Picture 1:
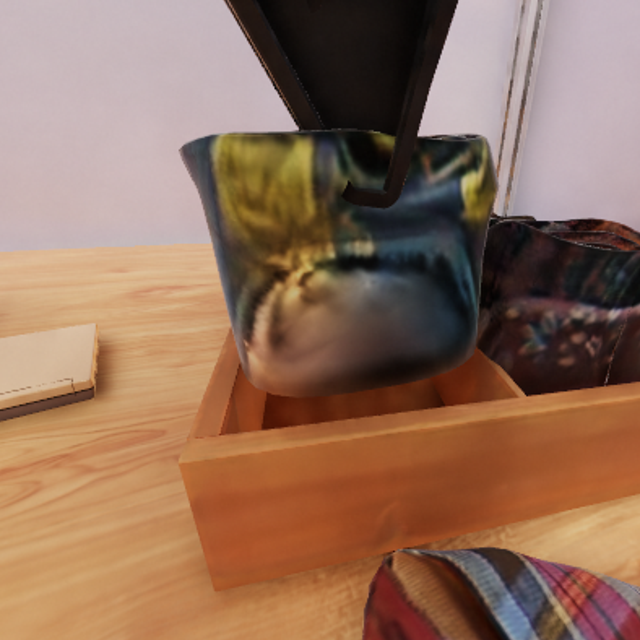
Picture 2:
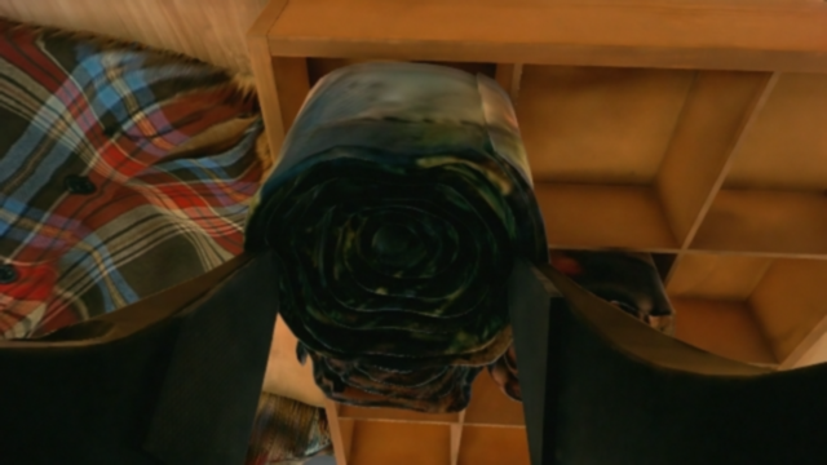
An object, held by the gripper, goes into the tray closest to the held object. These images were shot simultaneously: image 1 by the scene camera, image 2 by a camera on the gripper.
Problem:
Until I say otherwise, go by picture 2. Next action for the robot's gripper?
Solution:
Tilt the object's tail end 4.5° away from the camera, pivoting on its leading end. Move the object 6 mm left and 2 mm away from the camera. Then push it straight in.

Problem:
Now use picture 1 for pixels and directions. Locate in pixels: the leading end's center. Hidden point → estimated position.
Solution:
[359, 325]

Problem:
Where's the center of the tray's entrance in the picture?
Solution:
[364, 343]

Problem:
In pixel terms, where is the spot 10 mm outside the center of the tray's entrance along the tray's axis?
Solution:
[364, 318]

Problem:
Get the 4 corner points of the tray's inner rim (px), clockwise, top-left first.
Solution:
[255, 305], [435, 297], [521, 399], [218, 438]

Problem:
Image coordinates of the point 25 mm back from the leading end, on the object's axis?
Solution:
[353, 260]

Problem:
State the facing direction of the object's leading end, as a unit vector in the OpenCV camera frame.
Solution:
[0.01, 0.90, 0.44]

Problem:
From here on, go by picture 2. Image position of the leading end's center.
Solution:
[408, 166]

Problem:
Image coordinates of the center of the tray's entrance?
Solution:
[394, 161]

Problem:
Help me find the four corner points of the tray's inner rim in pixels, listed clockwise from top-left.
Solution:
[269, 54], [516, 61], [487, 242], [303, 234]

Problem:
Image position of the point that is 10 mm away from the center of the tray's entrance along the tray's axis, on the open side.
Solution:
[392, 176]

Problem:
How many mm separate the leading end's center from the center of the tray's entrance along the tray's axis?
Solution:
4 mm

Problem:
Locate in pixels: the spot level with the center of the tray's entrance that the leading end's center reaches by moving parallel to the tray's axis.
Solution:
[409, 159]

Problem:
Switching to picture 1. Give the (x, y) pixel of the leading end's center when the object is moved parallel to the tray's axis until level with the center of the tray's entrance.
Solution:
[359, 336]
